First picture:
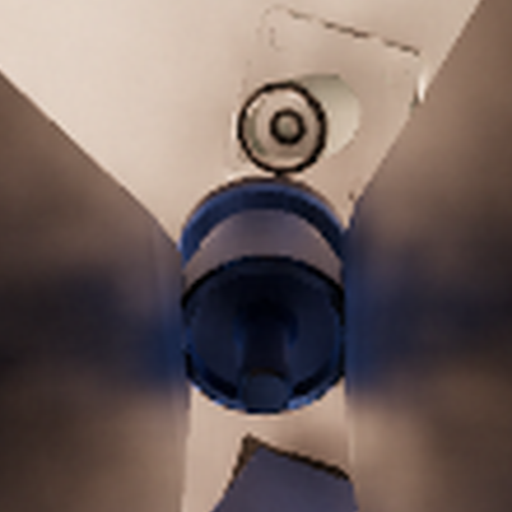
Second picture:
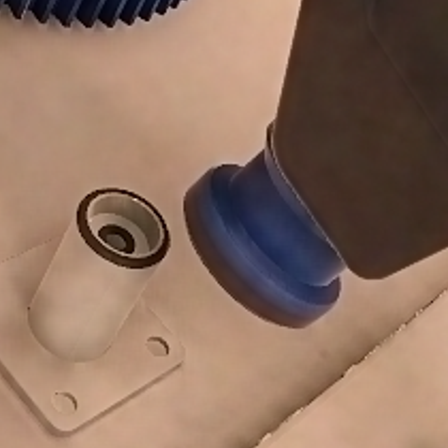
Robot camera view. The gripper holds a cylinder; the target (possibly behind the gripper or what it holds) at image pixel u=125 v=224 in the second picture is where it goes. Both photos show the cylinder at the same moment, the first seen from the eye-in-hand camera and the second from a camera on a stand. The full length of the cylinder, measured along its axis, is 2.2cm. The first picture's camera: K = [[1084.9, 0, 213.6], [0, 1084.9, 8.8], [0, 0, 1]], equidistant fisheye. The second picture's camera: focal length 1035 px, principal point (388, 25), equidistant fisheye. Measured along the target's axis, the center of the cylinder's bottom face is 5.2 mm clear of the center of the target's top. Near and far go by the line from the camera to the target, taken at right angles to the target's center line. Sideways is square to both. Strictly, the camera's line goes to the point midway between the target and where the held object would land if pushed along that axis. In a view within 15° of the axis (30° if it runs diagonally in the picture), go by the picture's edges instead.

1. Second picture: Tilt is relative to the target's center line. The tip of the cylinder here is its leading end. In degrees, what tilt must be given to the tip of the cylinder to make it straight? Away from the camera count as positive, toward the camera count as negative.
+15°
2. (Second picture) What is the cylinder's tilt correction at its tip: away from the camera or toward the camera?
The tip needs 15° away from the camera.
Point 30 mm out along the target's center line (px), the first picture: (153, 181)
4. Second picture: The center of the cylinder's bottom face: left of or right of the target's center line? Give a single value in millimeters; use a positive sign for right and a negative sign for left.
9.9
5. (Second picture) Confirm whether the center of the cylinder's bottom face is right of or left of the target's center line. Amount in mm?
9.9 mm right
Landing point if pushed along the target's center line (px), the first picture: (280, 240)
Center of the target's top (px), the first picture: (280, 129)
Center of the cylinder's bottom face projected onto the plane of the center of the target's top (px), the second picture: (222, 295)
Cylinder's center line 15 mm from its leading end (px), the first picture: (264, 338)
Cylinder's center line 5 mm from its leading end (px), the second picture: (292, 219)
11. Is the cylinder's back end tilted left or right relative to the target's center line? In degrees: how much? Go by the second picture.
13° right
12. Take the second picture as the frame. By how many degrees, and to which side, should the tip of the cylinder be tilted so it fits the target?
13° to the right
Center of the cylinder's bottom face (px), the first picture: (263, 252)
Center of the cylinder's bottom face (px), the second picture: (249, 257)
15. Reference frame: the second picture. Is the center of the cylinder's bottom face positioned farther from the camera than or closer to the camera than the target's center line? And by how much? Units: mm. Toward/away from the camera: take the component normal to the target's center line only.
0.9 mm closer
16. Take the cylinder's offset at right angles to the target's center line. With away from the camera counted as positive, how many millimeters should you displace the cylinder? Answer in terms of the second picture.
0.9 mm
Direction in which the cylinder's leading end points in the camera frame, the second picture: [-0.72, 0.67, 0.19]
